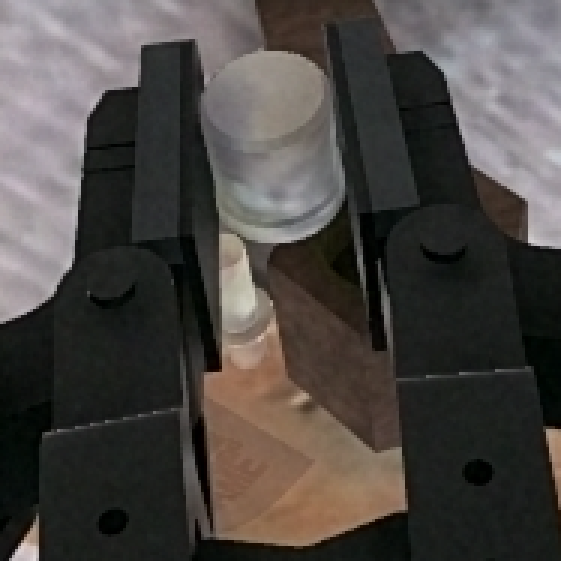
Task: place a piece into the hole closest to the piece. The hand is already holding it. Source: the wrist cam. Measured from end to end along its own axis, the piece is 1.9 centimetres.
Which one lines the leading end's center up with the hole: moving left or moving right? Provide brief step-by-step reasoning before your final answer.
Leading end at [280, 190], hole at [397, 230]
Gap along the axis ≈ 11.3 mm
Pushed straight in, it lands at [290, 248]
Its miss has a component of 108.9 px left
Scale that way ≈ 7.36 px/mm
Offset = 108.9 / 7.36 = 14.8 mm
Answer: right
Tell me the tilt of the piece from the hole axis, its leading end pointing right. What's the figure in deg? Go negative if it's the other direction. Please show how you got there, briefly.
Leading end at [280, 190]
10 mm back along its center line: [272, 139]
If it were straight, that would be at [270, 135]
The difference has a component of 1.1 px right
At about 7.94 px/mm, that's 1.1 / 7.94 = 0.1 mm
Its rear end leans asin(0.1 / 10) = 1° that way, so its leading end points left
Answer: -1
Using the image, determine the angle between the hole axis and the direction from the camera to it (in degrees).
43 deg
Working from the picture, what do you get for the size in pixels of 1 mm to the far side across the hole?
5.5
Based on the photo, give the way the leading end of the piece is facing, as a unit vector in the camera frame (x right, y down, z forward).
[0.08, 0.73, 0.68]
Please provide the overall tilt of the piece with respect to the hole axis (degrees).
5 deg
